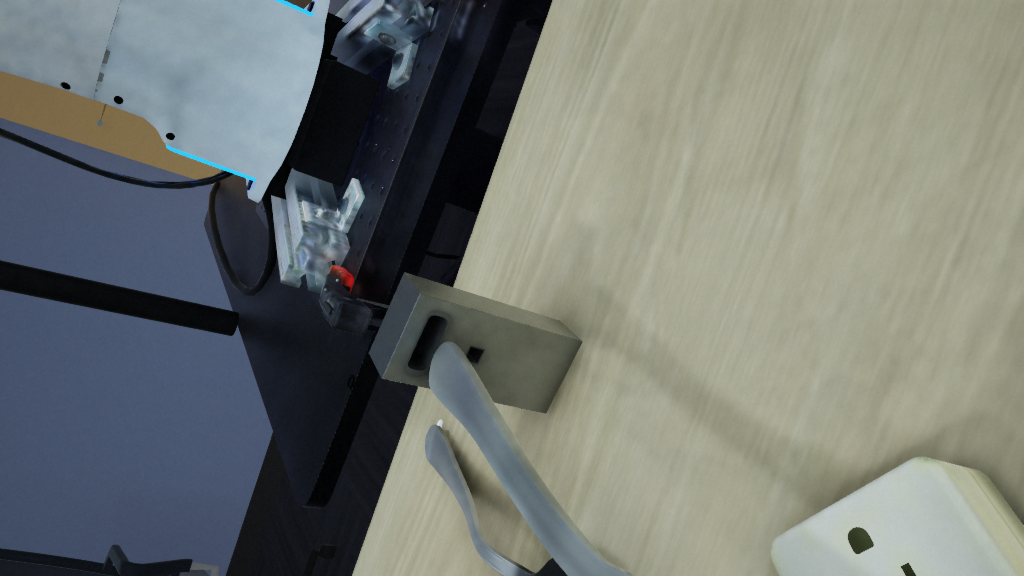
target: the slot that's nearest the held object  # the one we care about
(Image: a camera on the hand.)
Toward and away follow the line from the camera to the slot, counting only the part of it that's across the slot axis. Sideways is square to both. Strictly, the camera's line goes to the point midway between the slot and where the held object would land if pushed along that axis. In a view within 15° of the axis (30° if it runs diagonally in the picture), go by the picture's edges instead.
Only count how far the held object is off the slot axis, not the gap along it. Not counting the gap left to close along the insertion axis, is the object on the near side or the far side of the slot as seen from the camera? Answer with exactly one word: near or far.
far
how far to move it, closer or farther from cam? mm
closer, 5.0 mm
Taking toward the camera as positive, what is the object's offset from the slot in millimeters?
-5.0 mm
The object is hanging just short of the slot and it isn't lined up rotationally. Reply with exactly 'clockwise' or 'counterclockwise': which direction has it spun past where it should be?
counterclockwise
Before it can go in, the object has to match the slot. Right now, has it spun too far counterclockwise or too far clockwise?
counterclockwise
